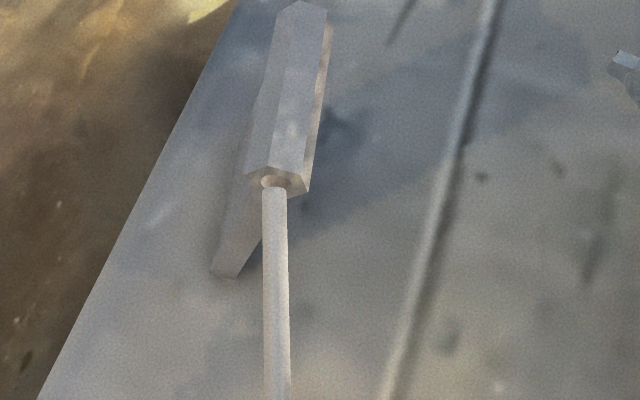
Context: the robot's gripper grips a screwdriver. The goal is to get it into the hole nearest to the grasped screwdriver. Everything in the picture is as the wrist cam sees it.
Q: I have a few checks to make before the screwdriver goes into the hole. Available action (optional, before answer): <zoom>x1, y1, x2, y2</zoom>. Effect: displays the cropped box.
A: <zoom>80, 30, 380, 330</zoom>
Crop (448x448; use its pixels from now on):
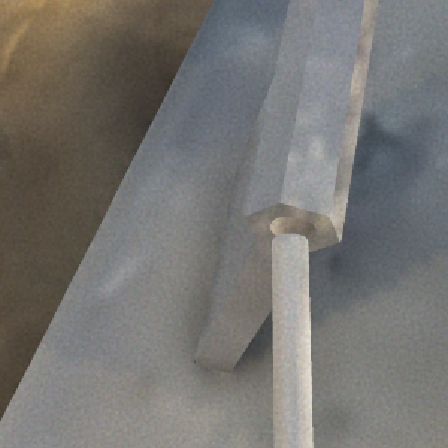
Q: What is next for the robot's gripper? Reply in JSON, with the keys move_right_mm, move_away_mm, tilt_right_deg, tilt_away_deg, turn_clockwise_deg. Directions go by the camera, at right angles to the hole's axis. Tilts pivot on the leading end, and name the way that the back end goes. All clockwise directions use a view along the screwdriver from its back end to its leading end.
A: {"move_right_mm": 0.2, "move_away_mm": 11.2, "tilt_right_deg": -11, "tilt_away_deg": -8, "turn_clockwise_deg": 0}
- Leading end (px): (289, 238)
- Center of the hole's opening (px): (293, 229)
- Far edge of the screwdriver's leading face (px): (288, 245)
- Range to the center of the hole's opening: 14.0 cm
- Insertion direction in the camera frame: [0.13, -0.87, 0.48]
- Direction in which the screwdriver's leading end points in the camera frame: [-0.04, -0.94, 0.34]
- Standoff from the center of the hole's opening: 8 mm
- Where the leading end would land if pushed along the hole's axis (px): (299, 185)
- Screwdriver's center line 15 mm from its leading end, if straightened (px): (269, 351)
